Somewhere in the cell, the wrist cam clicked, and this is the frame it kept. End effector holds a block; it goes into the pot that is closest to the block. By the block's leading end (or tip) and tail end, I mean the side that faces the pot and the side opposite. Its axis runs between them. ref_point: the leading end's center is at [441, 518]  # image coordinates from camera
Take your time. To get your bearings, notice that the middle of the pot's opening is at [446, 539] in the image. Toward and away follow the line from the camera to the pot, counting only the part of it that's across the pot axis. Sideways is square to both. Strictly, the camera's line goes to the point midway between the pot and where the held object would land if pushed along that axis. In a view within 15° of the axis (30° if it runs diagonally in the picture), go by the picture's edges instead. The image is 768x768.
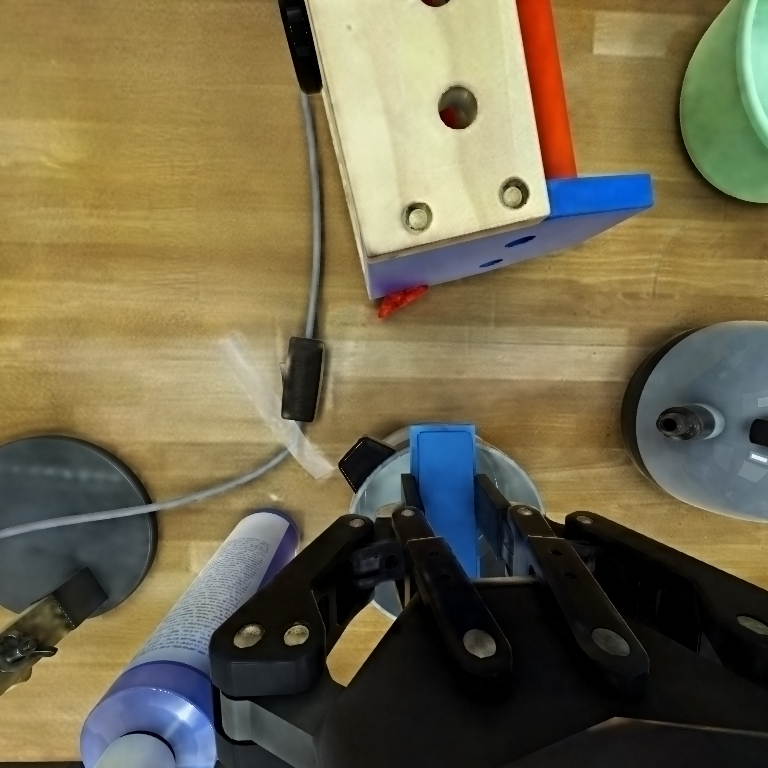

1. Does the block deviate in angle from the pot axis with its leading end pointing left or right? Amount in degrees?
Left, 4°
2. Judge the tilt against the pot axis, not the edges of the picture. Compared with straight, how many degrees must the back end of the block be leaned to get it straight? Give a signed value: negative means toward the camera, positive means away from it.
+10°
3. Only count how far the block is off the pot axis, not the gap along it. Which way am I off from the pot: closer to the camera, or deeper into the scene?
Closer to the camera.
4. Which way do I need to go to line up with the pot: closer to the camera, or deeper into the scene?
Deeper into the scene.
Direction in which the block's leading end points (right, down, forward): [-0.02, 0.08, 1.00]
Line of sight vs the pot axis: 34°
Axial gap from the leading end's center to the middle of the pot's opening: 28.7 mm
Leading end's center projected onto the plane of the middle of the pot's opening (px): [432, 493]
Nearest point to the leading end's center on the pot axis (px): [458, 571]
